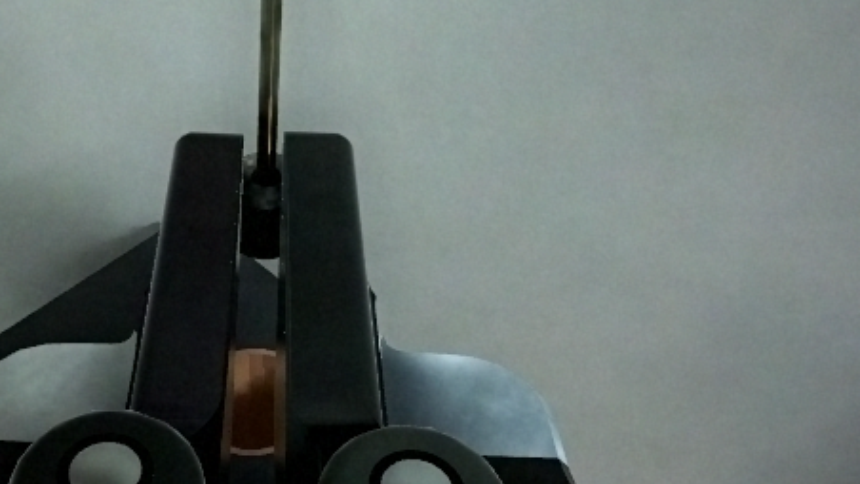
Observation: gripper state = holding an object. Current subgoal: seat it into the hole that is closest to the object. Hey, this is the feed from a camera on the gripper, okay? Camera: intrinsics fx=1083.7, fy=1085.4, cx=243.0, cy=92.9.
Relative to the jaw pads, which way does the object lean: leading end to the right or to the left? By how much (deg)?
Right, 0.4 deg

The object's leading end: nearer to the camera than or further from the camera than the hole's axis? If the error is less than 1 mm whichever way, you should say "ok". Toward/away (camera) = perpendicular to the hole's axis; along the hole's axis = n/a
Further

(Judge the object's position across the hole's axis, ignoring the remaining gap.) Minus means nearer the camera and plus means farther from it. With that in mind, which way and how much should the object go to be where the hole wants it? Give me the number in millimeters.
-8 mm

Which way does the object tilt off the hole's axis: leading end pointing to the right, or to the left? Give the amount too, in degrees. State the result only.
Left, 2.9 deg

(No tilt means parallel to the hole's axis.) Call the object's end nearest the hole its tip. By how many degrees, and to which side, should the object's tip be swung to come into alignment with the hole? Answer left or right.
2.9 degrees, right

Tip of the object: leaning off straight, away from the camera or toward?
Away

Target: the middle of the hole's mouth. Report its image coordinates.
[252, 399]

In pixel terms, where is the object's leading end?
[264, 231]

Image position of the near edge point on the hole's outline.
[255, 450]

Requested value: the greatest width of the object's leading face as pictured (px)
78 px

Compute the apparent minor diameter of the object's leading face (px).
60 px

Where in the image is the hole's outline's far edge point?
[250, 353]

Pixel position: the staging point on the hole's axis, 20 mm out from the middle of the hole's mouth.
[244, 269]

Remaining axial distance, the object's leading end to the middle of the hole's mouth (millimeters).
17 mm

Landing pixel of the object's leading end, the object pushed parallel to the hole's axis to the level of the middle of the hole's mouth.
[269, 338]

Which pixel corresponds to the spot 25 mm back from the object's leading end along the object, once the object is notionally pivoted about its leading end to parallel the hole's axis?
[254, 29]
